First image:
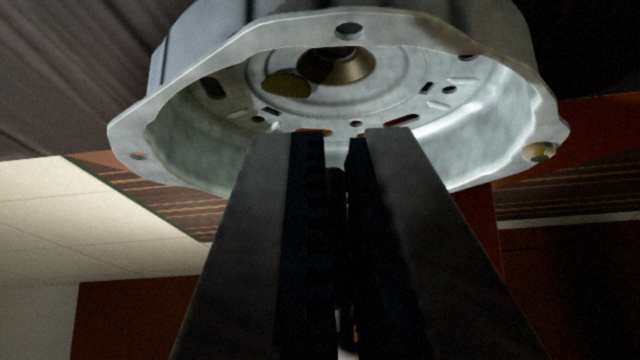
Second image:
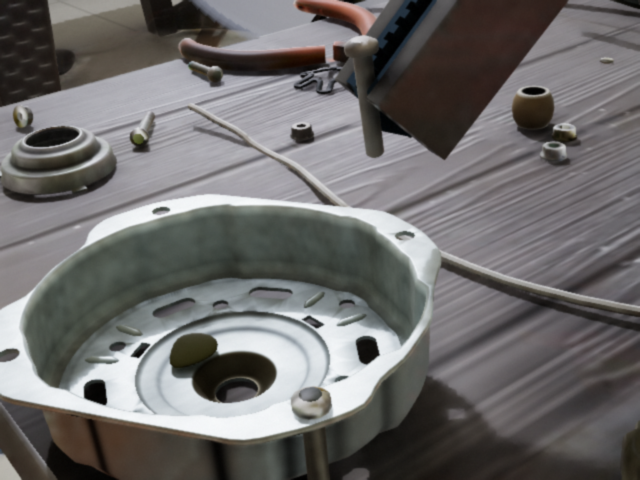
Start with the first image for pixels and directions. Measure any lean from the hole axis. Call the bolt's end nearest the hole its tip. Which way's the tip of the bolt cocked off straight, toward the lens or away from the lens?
Toward

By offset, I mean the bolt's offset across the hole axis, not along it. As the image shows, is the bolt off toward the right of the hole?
No

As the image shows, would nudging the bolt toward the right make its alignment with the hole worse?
No

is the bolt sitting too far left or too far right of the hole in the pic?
too far left

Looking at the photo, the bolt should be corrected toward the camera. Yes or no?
Yes

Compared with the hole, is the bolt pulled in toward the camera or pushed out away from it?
Pushed out
